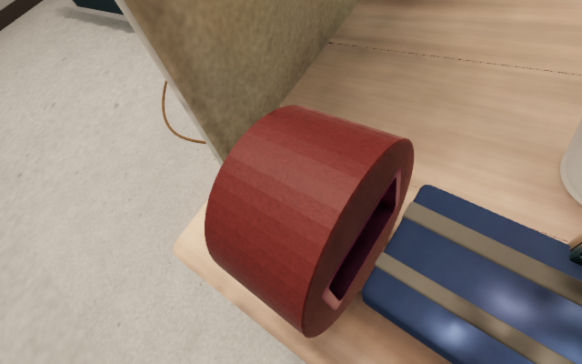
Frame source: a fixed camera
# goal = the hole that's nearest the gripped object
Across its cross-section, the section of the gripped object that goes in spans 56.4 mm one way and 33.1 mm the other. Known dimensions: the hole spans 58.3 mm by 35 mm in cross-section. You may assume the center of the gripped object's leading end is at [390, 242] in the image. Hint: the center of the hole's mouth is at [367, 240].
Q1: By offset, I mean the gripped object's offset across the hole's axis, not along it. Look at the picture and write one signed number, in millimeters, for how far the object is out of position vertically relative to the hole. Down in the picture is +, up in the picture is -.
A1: -4.3 mm
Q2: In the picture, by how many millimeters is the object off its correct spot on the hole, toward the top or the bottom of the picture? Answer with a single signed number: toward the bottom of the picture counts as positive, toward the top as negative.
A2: -4.3 mm
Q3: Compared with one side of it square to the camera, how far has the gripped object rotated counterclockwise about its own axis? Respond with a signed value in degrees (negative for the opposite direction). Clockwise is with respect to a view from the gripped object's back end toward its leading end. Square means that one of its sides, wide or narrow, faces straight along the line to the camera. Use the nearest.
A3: -16
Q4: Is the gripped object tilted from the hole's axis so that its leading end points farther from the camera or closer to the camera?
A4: Closer
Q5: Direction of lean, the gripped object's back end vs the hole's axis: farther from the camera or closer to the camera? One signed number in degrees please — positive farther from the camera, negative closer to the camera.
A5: 4
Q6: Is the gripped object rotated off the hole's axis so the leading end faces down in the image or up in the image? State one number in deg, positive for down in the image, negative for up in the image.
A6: -2
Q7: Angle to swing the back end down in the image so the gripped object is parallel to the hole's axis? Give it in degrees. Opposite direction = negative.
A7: -2
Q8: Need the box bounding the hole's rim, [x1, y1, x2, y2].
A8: [327, 173, 396, 302]
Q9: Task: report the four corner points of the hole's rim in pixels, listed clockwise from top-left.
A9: [396, 173], [395, 208], [340, 302], [327, 286]
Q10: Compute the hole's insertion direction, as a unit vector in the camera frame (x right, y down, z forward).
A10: [-0.77, -0.38, 0.51]
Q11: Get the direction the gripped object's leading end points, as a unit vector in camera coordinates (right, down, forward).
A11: [-0.79, -0.43, 0.44]
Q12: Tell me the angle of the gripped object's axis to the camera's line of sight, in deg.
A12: 86°
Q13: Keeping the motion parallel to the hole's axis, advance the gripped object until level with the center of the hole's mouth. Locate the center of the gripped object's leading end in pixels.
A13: [371, 232]
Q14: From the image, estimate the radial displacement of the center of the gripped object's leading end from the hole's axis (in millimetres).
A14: 4.4 mm
